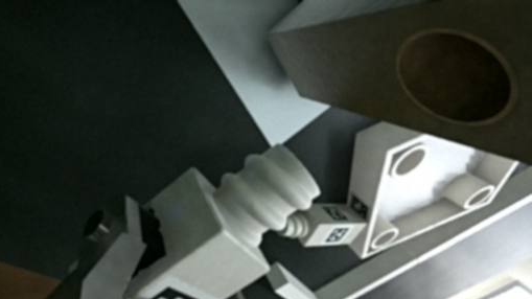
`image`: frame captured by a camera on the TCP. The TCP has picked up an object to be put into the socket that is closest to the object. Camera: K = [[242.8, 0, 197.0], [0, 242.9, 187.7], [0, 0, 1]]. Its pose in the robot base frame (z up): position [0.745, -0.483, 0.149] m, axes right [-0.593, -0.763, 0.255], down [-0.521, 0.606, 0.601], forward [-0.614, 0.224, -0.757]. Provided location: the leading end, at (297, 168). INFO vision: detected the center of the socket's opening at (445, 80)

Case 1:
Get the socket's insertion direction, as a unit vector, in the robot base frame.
[0.00, -1.00, 0.00]
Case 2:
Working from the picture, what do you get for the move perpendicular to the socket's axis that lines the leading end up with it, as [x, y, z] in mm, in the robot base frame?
[-0.9, 0.0, 4.9]
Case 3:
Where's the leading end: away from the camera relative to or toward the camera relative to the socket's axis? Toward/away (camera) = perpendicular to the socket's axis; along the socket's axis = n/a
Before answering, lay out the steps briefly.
Leading end at (297, 168), socket at (445, 80)
Gap along the axis ≈ 40.7 mm
Pushed straight in, it lands at (427, 73)
Its miss has a component of 7.1 px away from the camera
Scale that way ≈ 3.01 px/mm
Offset = 7.1 / 3.01 = 2.4 mm
So: Away
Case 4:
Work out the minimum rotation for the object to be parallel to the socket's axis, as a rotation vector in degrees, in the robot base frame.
[-1, 0, 1]
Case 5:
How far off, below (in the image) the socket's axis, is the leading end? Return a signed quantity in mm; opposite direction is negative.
-4.3
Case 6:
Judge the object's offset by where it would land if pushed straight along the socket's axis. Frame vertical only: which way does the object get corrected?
Toward the bottom
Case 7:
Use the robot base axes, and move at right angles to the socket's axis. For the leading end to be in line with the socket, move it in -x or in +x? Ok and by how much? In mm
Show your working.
Move down in the image ≈ 4.3 mm, along [-0.63, 0.00, 0.78]
Move away from the camera ≈ -2.4 mm, along [-0.78, 0.00, -0.63]
x: 4.3 × -0.63 + -2.4 × -0.78 = -0.8 mm
So: 0.8 mm -x
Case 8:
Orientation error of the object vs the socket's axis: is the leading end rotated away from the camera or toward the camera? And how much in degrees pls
1 degree away
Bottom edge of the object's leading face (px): (319, 193)
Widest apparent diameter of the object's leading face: 66 px
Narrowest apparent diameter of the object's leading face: 11 px
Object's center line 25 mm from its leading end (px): (232, 215)
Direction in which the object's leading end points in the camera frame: [0.77, -0.60, -0.20]
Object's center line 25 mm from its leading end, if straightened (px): (232, 215)
